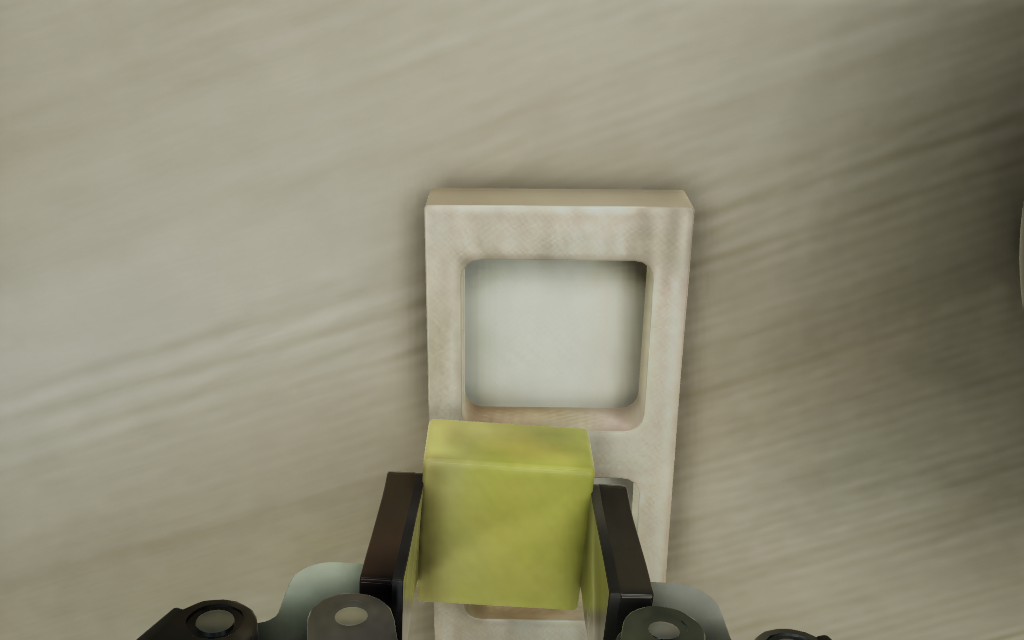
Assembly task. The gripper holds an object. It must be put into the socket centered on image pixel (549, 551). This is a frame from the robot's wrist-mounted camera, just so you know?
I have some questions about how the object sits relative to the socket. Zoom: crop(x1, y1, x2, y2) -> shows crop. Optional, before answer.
crop(130, 110, 660, 640)
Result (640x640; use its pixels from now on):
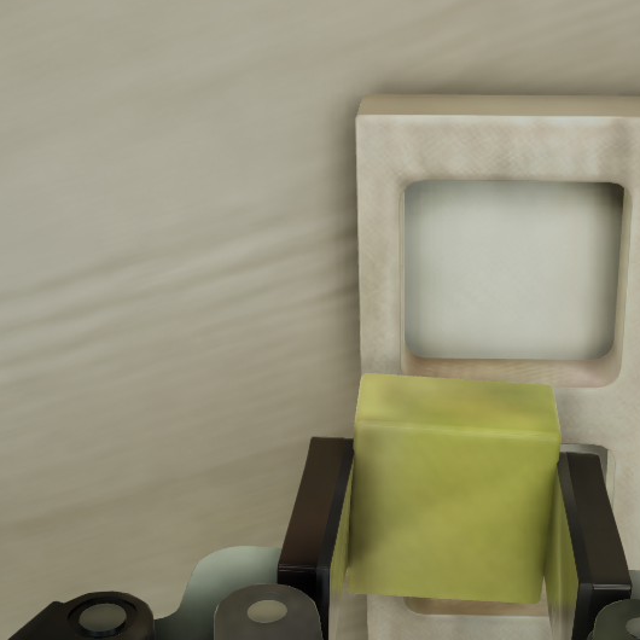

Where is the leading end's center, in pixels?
[450, 460]

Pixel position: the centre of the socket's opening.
[506, 533]

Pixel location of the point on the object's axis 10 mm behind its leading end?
[450, 493]

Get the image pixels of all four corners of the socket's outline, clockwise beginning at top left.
[400, 442], [618, 445], [606, 618], [402, 615]

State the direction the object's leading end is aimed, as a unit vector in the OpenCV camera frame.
[-0.01, -0.38, 0.93]

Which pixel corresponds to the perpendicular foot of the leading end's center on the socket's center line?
[509, 586]

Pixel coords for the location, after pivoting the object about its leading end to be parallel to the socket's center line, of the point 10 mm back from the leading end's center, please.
[449, 493]

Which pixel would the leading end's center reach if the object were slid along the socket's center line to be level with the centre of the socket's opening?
[452, 412]

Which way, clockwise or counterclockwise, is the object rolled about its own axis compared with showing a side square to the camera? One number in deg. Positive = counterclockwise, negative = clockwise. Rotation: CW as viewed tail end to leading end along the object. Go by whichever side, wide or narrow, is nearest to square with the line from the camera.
-4.4

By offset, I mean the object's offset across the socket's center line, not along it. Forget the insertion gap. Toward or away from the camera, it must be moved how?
Away from the camera

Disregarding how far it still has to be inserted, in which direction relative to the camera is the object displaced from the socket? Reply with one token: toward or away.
toward

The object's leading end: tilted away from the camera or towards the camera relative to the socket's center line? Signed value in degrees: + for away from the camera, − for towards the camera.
-0.3

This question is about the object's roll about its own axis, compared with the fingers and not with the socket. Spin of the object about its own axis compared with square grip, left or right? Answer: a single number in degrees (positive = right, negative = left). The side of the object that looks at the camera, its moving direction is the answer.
+0.5

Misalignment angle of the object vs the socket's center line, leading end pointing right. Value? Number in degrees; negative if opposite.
-1.0

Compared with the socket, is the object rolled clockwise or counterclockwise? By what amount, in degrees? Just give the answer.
3.9° clockwise

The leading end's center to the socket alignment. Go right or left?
right

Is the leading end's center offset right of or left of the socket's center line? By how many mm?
9.9 mm left
